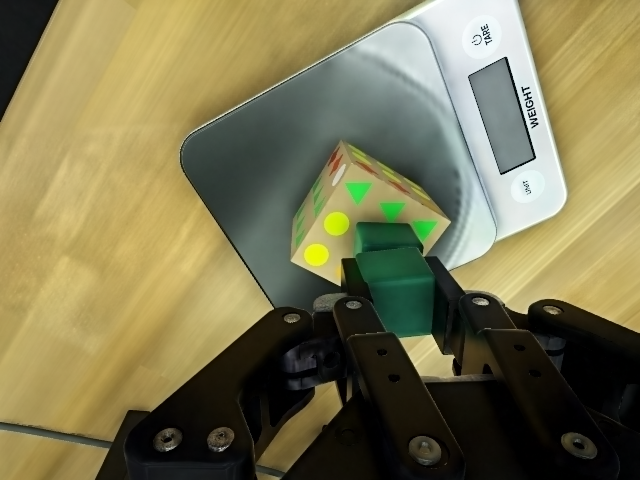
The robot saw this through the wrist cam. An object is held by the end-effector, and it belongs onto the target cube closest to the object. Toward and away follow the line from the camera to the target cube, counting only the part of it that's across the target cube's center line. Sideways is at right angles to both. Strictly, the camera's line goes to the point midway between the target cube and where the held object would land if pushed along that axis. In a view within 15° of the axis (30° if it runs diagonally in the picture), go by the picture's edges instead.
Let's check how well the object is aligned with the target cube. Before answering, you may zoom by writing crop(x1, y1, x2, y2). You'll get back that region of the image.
crop(340, 210, 470, 340)
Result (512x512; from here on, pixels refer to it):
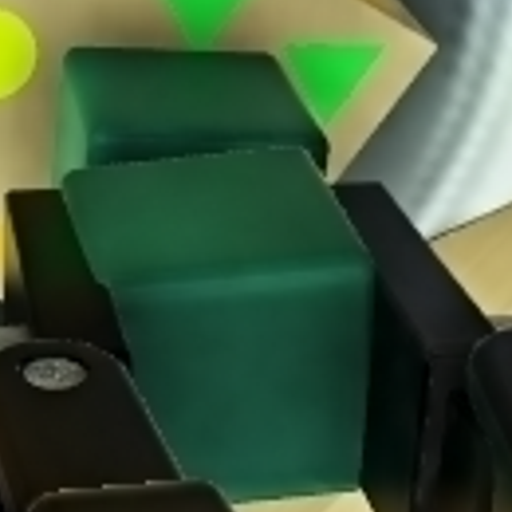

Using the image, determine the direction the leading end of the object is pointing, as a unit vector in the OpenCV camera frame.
[-0.03, -0.40, 0.91]

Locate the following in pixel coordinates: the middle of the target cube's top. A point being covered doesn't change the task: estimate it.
(199, 245)

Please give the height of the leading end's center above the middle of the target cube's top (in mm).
2.9 mm

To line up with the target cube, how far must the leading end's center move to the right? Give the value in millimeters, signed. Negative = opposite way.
1.9

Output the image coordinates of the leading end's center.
(186, 260)

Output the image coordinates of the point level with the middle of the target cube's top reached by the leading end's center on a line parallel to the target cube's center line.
(181, 247)

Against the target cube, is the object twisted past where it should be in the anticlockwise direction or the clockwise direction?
anticlockwise

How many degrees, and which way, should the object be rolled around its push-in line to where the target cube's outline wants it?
8.8° clockwise.

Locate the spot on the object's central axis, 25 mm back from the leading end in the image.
(236, 393)

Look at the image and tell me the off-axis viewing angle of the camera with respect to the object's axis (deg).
30.8°

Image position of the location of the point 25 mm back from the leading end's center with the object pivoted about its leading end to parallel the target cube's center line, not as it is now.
(236, 395)

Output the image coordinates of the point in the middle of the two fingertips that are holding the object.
(190, 272)

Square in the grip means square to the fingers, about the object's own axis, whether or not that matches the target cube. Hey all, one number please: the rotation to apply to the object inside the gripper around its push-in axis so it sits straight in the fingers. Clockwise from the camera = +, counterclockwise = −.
5.2°

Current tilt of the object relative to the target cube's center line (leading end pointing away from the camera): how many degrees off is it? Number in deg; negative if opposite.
0.4
